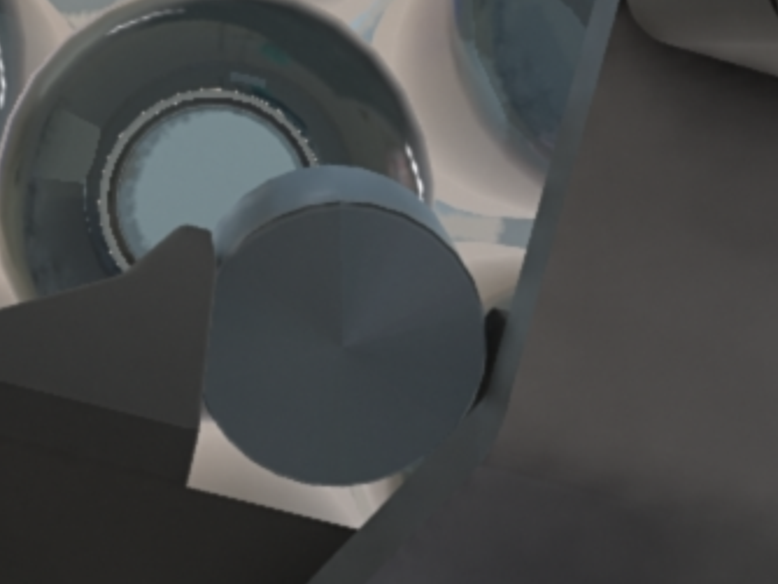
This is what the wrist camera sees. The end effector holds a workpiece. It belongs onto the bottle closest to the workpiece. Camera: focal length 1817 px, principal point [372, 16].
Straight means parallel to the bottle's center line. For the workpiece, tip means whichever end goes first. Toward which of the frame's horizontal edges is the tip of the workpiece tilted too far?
Toward the top edge
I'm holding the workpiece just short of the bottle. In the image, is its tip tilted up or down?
Up
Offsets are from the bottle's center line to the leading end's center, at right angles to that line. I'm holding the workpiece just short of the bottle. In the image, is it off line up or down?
down
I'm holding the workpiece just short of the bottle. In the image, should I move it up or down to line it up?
up
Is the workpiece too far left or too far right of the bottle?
right
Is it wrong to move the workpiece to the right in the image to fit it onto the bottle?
Yes
